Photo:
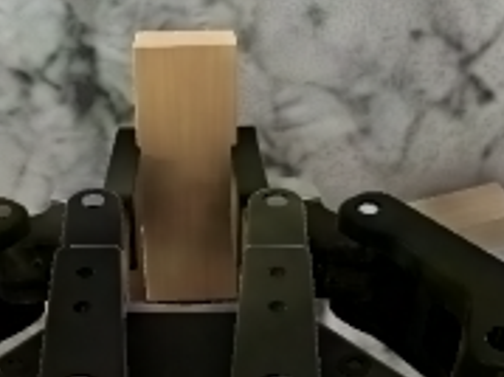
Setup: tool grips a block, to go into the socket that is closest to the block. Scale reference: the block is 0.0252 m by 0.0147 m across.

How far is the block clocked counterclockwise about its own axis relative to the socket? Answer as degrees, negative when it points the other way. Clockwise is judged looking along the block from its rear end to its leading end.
1
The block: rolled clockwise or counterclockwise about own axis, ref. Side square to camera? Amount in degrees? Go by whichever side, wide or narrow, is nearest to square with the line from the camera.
0 deg
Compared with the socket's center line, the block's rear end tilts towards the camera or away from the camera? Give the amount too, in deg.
Away, 2 deg
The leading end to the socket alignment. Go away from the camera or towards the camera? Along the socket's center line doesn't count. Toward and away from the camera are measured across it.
Towards
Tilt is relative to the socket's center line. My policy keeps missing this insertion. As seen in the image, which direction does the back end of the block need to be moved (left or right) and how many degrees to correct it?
Right, 3 degrees
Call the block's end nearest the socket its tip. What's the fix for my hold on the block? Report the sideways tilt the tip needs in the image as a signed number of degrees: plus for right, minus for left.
-3°
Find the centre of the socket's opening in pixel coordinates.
[188, 320]
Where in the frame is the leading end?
[191, 286]
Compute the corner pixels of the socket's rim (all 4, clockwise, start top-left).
[144, 301], [234, 304], [236, 339], [140, 336]
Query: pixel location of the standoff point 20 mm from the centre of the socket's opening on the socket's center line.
[191, 266]
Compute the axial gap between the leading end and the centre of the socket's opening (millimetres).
5.5 mm
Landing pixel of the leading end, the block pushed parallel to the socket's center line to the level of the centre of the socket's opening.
[190, 300]
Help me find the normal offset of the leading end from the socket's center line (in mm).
9.2 mm
